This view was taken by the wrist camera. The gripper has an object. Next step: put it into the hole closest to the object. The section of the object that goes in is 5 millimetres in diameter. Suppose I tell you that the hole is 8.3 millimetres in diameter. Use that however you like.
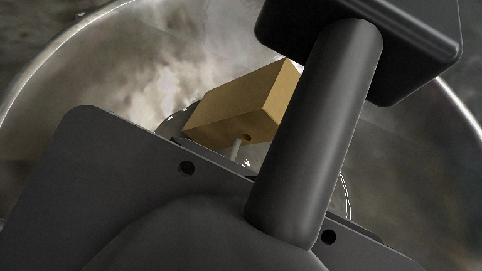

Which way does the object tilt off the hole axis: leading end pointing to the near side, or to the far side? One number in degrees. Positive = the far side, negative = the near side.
-1
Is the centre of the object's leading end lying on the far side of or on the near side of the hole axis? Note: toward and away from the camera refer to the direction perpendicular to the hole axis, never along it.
near side
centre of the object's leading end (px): (238, 139)
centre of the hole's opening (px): (246, 136)
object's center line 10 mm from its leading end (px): (233, 152)
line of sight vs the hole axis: 61 degrees
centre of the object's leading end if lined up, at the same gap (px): (242, 145)
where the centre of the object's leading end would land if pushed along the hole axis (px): (242, 131)
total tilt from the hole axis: 5 degrees
